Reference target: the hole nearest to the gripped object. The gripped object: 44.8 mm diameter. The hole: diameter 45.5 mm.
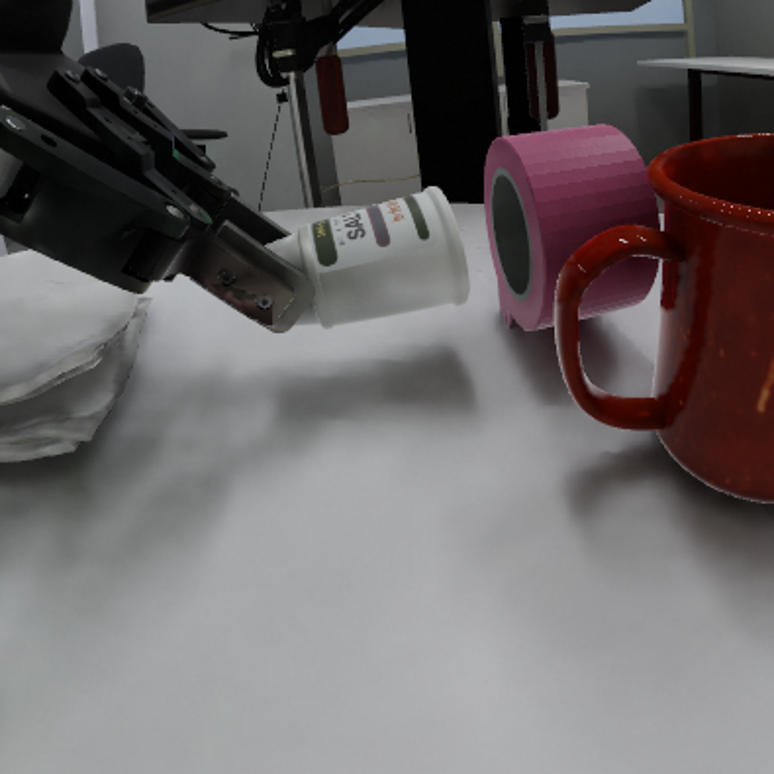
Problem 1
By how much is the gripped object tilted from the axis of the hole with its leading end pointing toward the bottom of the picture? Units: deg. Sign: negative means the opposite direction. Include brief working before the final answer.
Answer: Leading end at (450, 244)
50 mm back along its center line: (316, 279)
If it were straight, that would be at (313, 264)
The difference has a component of 14.4 px toward the bottom of the picture
At about 2.8 px/mm, that's 14.4 / 2.8 = 5.1 mm
Its back end leans asin(5.1 / 50) = 6° that way, so its leading end points toward the top of the picture
Answer: -6
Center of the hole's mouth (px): (509, 235)
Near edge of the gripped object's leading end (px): (463, 242)
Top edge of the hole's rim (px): (499, 175)
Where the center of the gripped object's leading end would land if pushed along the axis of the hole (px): (509, 234)
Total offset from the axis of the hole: 0.8 mm
